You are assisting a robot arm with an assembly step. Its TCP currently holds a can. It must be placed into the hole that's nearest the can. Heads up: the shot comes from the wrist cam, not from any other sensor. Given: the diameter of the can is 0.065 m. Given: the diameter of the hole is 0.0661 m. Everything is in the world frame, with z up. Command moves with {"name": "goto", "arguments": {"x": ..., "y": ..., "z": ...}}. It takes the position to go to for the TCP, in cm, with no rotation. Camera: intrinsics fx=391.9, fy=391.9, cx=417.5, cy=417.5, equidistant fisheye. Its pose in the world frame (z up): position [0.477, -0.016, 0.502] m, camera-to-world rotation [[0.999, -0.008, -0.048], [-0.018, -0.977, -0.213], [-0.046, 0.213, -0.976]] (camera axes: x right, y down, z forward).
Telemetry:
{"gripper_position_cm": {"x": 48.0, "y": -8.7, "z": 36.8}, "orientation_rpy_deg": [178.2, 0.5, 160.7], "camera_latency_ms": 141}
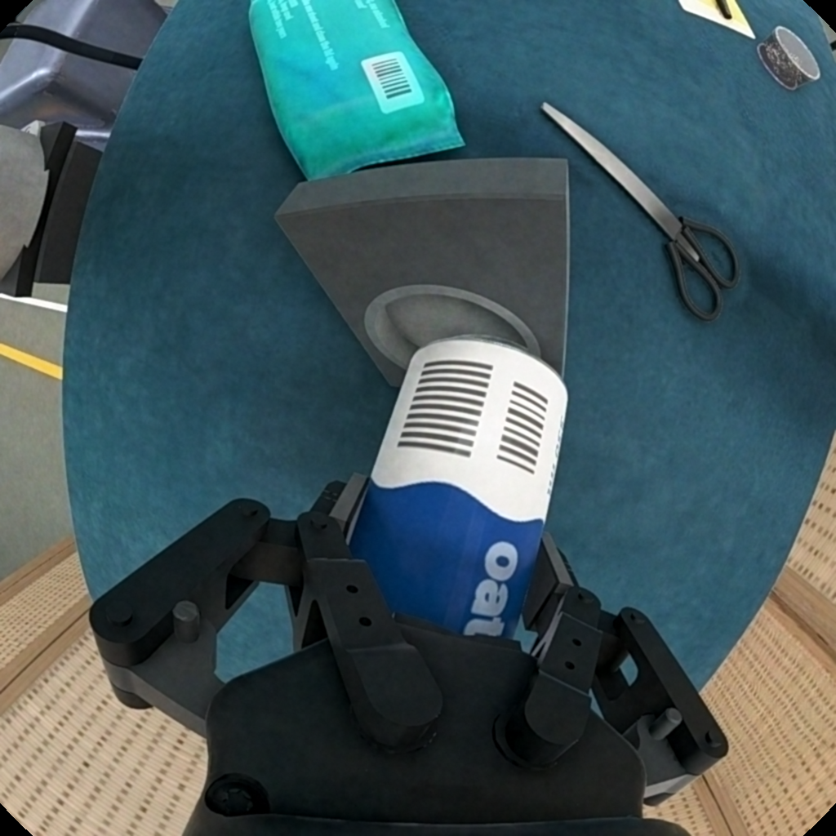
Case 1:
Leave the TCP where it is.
{"name": "goto", "arguments": {"x": 48.0, "y": -8.7, "z": 36.8}}
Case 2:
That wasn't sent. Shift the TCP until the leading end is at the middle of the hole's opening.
{"name": "goto", "arguments": {"x": 46.3, "y": -7.7, "z": 36.5}}
